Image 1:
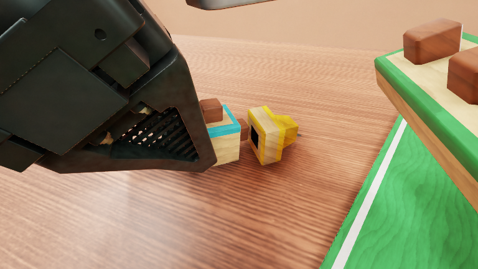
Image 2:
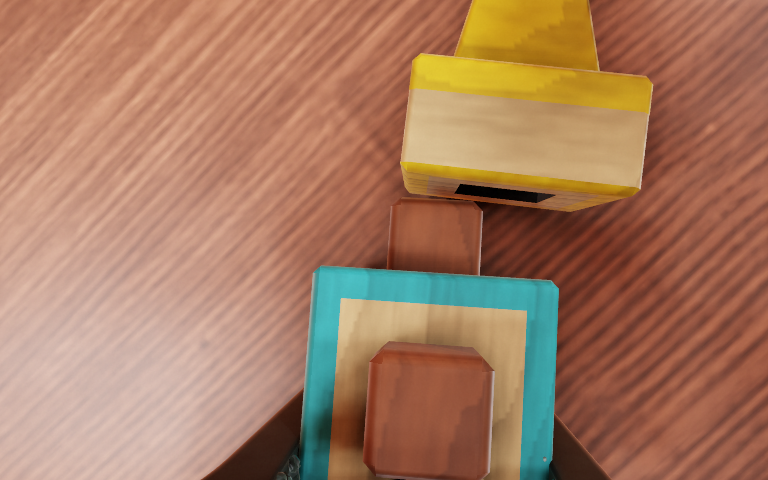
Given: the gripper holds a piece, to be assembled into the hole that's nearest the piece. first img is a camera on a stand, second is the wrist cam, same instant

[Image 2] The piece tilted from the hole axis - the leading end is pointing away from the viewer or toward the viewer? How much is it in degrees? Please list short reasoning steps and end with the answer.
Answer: If it were straight, the piece would be seen about 85° from end-on
It's seen about 81° from end-on
Its rear end leans 85 - 81 = 4° toward the viewer, so its leading end points away from the viewer
So: 4° away

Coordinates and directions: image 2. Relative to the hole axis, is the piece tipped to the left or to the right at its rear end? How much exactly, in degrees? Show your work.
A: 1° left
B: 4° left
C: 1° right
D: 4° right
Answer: Leading end at (436, 204)
30 mm back along its center line: (424, 400)
If it were straight, that would be at (412, 395)
The difference has a component of 12.7 px to the right
At about 6.54 px/mm, that's 12.7 / 6.54 = 1.9 mm
Its rear end leans asin(1.9 / 30) = 4° that way, so its leading end points to the left
So: D

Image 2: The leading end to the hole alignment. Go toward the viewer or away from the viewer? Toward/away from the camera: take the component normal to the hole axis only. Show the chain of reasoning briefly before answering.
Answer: Image 2: leading end at (436, 204), hole at (501, 194)
Image 1: leading end at (246, 128), hole at (254, 137)
Let g be the gap along the axis, d the offset away from image 2's camera, and s the offset to the right in image 2
s ≈ -9.9 mm
In image 2 it looks 2.6 mm out along the axis: 0.99 g + 0.12 d + 0.01 s = 2.6
In image 1 it looks -7.7 mm across the axis (down is positive): 0.79 d + 0.61 s = -7.7
Solving: g = 3.0 mm, d = -2.1 mm
So: away
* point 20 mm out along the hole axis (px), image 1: (228, 143)
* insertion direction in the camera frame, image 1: [0.95, -0.21, 0.23]
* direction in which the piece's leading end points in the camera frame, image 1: [0.93, -0.19, 0.32]
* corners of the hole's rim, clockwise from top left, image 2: (459, 183), (557, 195), (536, 203), (453, 193)
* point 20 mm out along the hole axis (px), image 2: (486, 320)
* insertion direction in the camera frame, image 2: [0.12, -0.99, 0.01]
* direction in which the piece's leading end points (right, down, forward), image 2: [0.07, -0.99, 0.09]
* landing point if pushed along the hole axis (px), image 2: (438, 186)
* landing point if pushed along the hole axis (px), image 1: (249, 128)
